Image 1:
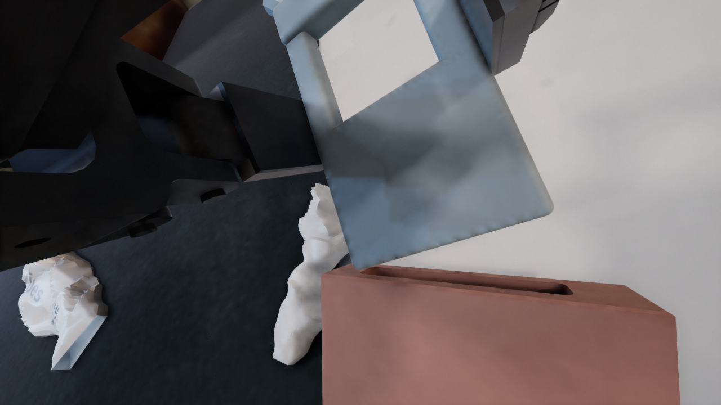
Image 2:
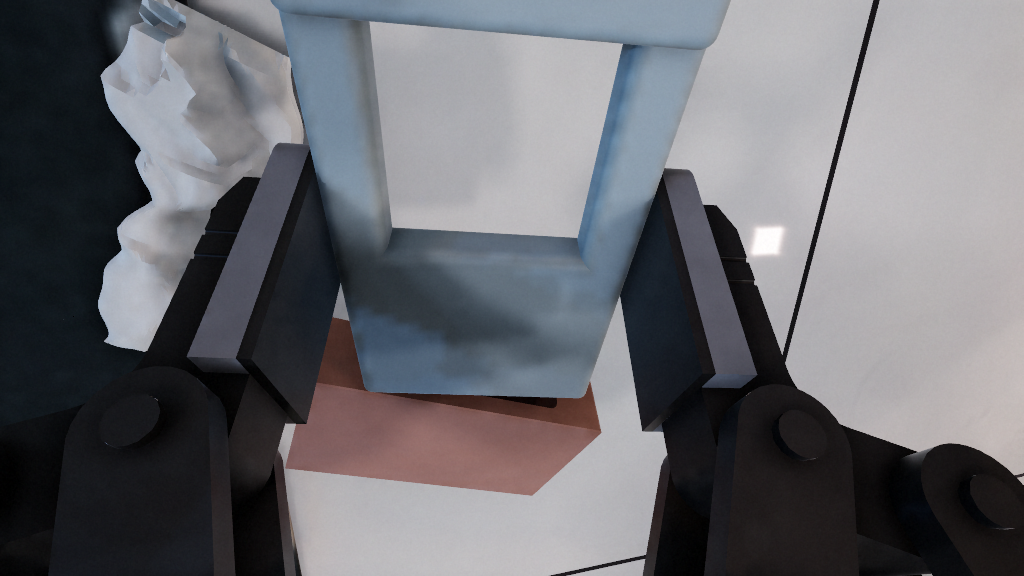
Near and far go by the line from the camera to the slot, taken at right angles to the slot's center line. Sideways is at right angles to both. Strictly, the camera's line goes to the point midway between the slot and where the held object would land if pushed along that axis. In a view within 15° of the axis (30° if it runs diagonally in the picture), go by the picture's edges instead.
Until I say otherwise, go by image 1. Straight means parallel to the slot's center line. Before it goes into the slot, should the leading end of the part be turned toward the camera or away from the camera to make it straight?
away
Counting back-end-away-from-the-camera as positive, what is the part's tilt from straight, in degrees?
3.7 degrees
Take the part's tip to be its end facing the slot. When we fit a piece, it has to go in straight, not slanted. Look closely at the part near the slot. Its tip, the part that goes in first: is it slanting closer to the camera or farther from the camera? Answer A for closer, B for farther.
A
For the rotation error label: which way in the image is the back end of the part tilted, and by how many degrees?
Left, 18.6°
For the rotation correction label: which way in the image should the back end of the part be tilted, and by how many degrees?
Right, 18.6°
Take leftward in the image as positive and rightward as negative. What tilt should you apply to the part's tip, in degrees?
18.6°
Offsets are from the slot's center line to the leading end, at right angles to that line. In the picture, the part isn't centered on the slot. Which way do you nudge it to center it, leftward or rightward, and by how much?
Rightward, 2.4 mm
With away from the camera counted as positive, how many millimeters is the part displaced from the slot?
-8.9 mm
